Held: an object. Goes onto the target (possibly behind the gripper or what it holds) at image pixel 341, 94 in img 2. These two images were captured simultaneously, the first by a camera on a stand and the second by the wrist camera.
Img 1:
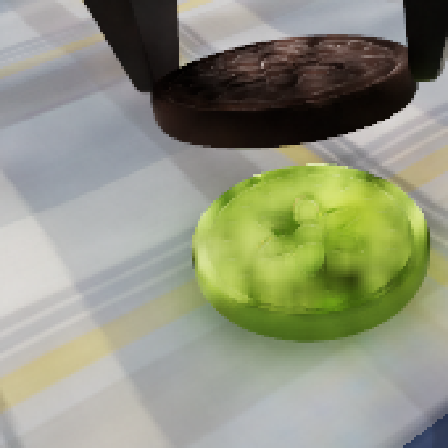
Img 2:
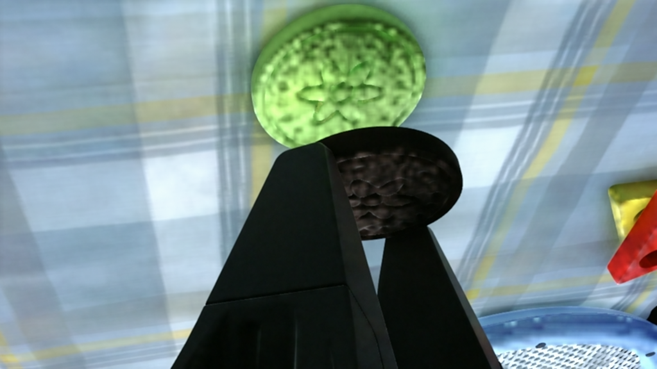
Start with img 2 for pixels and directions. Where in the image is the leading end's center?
x=369, y=178

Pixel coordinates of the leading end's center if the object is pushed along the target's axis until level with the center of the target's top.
x=345, y=104

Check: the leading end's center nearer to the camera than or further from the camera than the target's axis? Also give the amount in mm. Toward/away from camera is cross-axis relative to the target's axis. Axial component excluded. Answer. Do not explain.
3.8 mm further

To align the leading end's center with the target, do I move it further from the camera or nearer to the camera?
Nearer

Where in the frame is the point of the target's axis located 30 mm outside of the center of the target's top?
x=370, y=181

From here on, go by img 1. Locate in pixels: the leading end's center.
x=283, y=104

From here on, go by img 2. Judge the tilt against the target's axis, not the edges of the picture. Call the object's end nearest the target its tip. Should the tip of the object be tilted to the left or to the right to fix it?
The tip should be tilted to the left.

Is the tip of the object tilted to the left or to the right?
The tip is tilted to the right.

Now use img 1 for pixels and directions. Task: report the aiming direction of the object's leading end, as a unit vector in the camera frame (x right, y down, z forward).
[0.17, 0.89, 0.43]

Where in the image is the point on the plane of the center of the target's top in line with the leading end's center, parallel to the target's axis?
x=291, y=223

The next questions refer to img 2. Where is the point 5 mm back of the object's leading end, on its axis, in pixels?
x=373, y=197

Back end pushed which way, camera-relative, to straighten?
Toward the camera.

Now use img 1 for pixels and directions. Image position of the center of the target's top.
x=308, y=230

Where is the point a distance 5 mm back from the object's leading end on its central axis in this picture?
x=279, y=76

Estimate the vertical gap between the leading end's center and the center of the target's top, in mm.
25.8

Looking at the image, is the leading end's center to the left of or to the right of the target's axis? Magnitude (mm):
3.1 mm left

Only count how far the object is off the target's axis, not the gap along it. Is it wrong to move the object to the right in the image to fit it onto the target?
No
